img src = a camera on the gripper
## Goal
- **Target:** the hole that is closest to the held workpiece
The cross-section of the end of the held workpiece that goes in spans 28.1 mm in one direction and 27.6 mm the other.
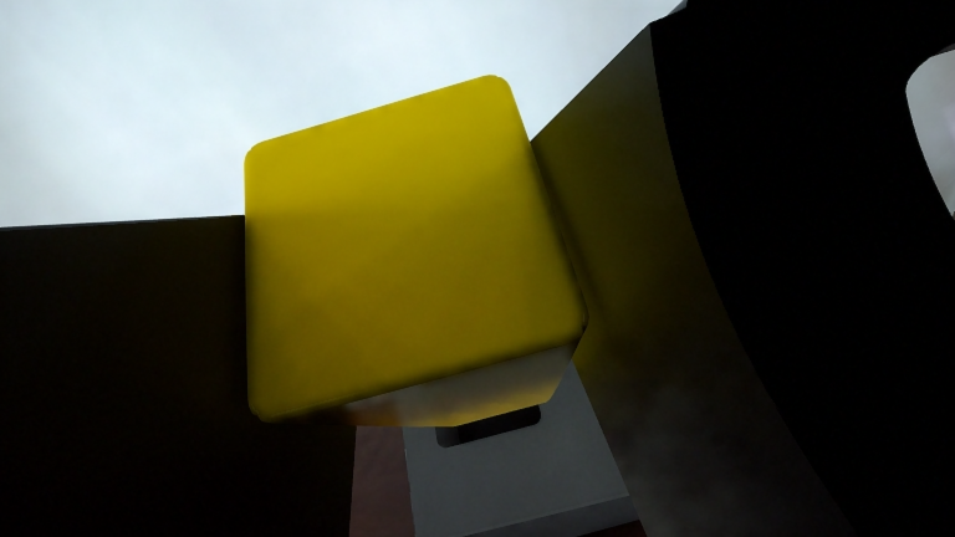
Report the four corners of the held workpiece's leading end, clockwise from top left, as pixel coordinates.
(426, 324), (523, 297), (553, 400), (447, 428)

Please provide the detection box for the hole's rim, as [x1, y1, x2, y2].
[422, 321, 543, 450]

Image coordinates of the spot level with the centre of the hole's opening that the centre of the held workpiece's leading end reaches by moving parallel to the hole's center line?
(501, 384)

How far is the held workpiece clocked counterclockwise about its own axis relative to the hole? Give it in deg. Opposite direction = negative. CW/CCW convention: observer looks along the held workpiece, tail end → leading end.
0

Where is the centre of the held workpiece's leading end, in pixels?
(486, 360)

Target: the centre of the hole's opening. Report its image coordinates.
(479, 382)

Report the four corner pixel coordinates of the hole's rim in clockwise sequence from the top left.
(422, 347), (515, 321), (543, 422), (438, 450)

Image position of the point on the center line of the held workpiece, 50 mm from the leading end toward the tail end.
(454, 308)

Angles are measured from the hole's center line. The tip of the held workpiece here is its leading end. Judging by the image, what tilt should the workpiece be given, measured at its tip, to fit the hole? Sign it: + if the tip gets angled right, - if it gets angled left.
4°

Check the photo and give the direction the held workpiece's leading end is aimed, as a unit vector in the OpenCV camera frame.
[0.12, 0.35, 0.93]

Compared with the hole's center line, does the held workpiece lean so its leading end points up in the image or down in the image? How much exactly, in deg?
up, 8°

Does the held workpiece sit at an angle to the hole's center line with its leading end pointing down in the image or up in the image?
up

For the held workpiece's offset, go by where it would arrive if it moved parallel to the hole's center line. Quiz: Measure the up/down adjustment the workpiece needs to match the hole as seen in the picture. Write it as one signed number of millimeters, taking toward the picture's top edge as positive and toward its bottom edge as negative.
+1.0 mm

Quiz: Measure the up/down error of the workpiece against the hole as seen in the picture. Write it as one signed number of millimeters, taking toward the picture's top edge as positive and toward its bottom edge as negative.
-1.0 mm
